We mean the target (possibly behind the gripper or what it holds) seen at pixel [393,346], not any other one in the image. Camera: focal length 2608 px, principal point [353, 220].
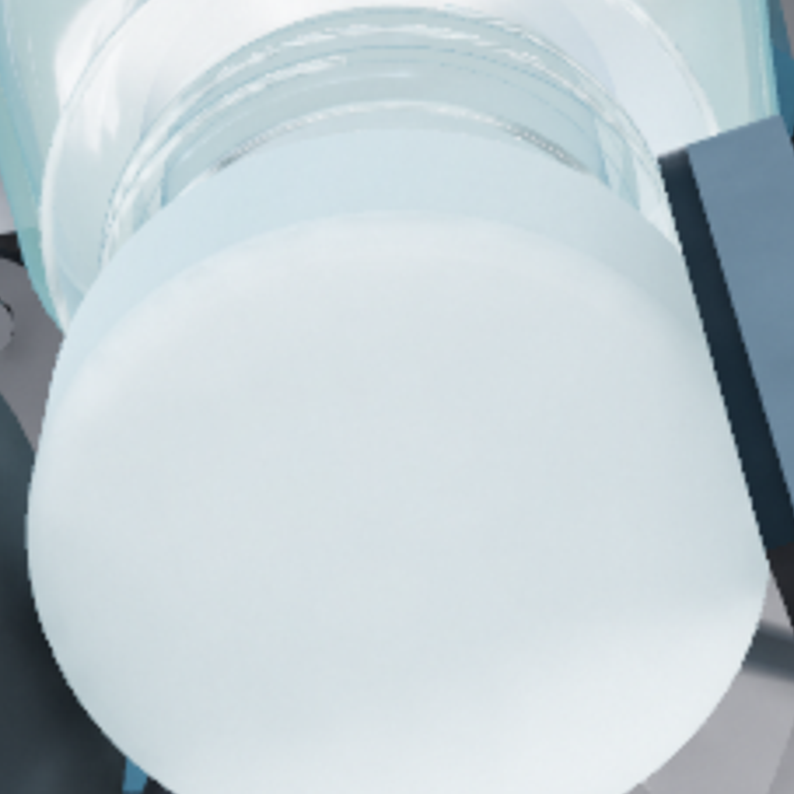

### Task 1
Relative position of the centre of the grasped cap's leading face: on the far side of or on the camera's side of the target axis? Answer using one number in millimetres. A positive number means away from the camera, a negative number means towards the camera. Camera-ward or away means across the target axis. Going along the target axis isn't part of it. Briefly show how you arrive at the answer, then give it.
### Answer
Leading end at [398, 454], target at [393, 346]
Gap along the axis ≈ 11.4 mm
Pushed straight on, it lands at [392, 349]
Its miss has a component of 3.0 px away from the camera
Scale that way ≈ 14.55 px/mm
Offset = 3.0 / 14.55 = 0.2 mm
Answer: 0.2
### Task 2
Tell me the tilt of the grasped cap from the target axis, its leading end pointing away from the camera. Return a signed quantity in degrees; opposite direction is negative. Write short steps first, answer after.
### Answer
If it were straight, the grasped cap would be seen about 33° from end-on
It's seen about 29° from end-on
Its tail end leans 33 - 29 = 4° towards the camera, so its leading end points away from the camera
Answer: 4
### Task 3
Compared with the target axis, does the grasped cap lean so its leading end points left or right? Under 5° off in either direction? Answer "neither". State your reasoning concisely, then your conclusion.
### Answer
Leading end at [398, 454]
10 mm back along its center line: [398, 548]
If it were straight, that would be at [403, 559]
The difference has a component of 4.6 px left
At about 19.28 px/mm, that's 4.6 / 19.28 = 0.2 mm
Its tail end leans asin(0.2 / 10) = 1° that way, so its leading end points right
Answer: neither
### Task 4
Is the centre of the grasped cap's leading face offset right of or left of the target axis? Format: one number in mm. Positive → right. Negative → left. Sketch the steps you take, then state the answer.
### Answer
Leading end at [398, 454], target at [393, 346]
Gap along the axis ≈ 11.4 mm
Pushed straight on, it lands at [392, 349]
Its miss has a component of 1.5 px left
Scale that way ≈ 16.9 px/mm
Offset = 1.5 / 16.9 = 0.1 mm
Answer: -0.1
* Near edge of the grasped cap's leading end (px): [381, 127]
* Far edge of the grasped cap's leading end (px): [413, 747]
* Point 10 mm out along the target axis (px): [398, 437]
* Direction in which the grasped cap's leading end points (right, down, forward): [0.01, -0.41, 0.91]
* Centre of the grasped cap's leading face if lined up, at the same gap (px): [399, 451]
